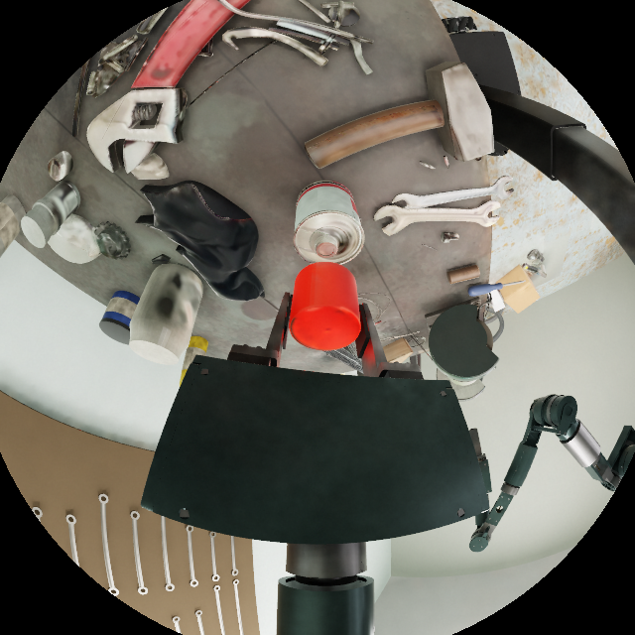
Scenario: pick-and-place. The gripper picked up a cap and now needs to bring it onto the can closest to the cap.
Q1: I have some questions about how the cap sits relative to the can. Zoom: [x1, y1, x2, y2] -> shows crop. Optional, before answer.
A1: [240, 220, 410, 390]
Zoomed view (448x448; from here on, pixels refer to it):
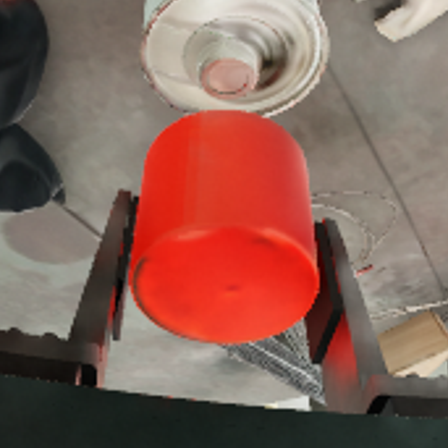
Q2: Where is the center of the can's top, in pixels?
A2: (227, 79)
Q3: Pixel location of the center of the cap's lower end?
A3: (225, 176)
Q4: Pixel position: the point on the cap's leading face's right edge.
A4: (307, 174)
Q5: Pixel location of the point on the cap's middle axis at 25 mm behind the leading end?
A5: (224, 227)
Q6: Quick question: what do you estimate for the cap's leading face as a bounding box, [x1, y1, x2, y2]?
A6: [144, 109, 306, 233]
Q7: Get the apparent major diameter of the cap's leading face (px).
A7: 162
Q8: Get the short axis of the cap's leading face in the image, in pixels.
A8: 124
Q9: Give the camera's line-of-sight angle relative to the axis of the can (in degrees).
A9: 40.4
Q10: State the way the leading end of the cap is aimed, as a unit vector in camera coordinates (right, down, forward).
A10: [0.03, -0.74, 0.67]
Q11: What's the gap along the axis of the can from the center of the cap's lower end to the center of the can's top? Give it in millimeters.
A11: 34.2 mm
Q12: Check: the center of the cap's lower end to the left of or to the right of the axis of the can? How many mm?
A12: 3.1 mm left
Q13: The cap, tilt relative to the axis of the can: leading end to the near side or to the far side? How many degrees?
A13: 9.1 degrees to the far side
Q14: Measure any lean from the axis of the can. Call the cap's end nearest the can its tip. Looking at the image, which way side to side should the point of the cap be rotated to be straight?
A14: Left
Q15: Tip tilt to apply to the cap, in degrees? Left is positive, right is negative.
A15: +2.6°
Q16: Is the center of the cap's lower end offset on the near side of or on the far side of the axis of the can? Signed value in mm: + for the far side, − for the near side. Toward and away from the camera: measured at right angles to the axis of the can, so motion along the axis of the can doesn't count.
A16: 14.6
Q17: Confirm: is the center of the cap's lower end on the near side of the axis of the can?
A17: no
